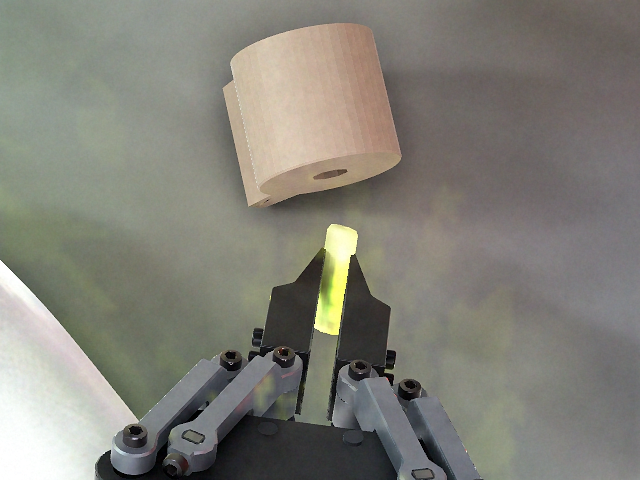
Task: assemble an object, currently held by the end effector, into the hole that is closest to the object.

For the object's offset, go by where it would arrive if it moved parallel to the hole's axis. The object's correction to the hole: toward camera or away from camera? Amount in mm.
Away from camera, 6 mm.
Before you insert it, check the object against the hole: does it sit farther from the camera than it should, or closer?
Closer
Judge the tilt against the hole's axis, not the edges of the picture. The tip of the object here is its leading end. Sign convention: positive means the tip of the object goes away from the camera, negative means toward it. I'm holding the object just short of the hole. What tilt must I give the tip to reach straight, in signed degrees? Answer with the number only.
14.0
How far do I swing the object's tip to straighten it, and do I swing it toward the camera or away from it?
14.0°, away from the camera
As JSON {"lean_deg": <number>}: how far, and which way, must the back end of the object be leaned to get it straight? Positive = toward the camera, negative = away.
{"lean_deg": 14.0}
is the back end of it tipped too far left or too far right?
left
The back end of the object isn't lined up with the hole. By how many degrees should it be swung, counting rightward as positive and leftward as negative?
+21.3°
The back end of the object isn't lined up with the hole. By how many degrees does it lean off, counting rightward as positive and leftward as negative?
-21.3°
